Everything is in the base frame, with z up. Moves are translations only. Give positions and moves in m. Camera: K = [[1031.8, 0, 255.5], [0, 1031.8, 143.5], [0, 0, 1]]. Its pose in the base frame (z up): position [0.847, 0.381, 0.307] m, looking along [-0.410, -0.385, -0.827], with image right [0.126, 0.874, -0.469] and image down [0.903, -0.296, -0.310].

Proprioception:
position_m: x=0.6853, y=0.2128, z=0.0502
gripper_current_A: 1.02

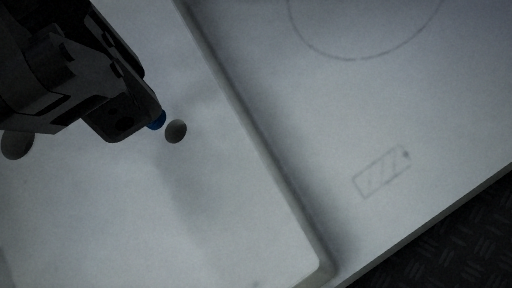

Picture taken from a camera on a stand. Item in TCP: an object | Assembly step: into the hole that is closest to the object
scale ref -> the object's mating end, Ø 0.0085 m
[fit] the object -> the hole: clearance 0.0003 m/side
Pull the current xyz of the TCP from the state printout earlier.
x=0.6853, y=0.2128, z=0.0502
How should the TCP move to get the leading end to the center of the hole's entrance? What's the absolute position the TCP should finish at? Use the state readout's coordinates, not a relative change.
x=0.6883, y=0.2158, z=0.0433
